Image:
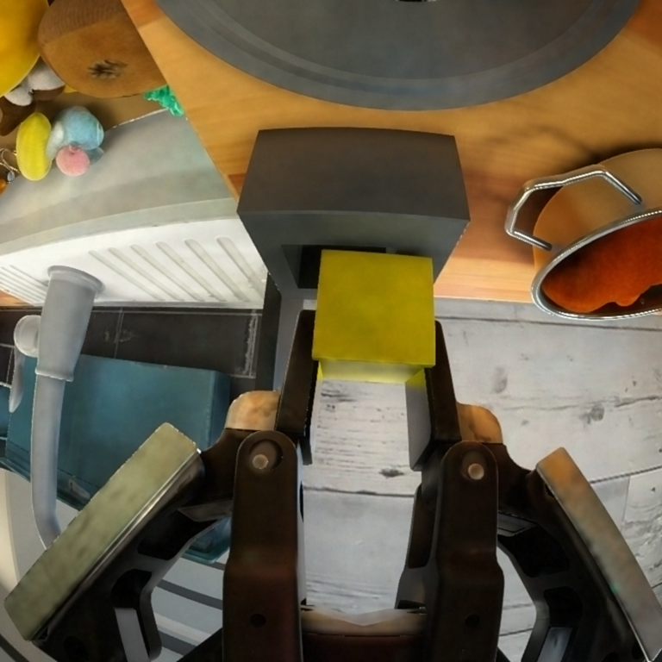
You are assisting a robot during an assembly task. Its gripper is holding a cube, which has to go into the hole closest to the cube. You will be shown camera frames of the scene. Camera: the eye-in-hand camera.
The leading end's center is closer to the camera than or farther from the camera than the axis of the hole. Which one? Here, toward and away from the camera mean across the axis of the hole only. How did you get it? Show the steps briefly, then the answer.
Leading end at (372, 277), hole at (340, 270)
Gap along the axis ≈ 3.3 mm
Pushed straight in, it lands at (372, 268)
Its miss has a component of 4.4 px closer to the camera
Scale that way ≈ 1.4 px/mm
Offset = 4.4 / 1.4 = 3.1 mm
Final answer: closer

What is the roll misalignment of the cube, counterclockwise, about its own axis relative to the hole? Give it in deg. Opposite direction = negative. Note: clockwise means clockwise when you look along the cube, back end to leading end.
-3

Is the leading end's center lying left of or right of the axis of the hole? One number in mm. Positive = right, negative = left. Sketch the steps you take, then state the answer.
Leading end at (372, 277), hole at (340, 270)
Gap along the axis ≈ 3.3 mm
Pushed straight in, it lands at (372, 268)
Its miss has a component of 32.1 px right
Scale that way ≈ 3.28 px/mm
Offset = 32.1 / 3.28 = 9.8 mm
Final answer: 9.8

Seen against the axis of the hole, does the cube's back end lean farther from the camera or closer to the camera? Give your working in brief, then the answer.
If it were straight, the cube would be seen about 66° from end-on
It's seen about 64° from end-on
Its back end leans 66 - 64 = 2° closer to the camera, so its leading end points farther from the camera
Final answer: closer

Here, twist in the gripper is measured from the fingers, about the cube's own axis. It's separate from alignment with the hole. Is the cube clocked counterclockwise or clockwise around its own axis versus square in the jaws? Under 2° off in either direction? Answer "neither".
neither
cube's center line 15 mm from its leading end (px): (370, 325)
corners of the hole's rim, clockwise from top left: (280, 244), (397, 248), (385, 292), (297, 288)
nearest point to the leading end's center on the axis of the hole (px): (339, 280)
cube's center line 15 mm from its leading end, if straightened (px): (370, 326)
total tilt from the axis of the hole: 2°
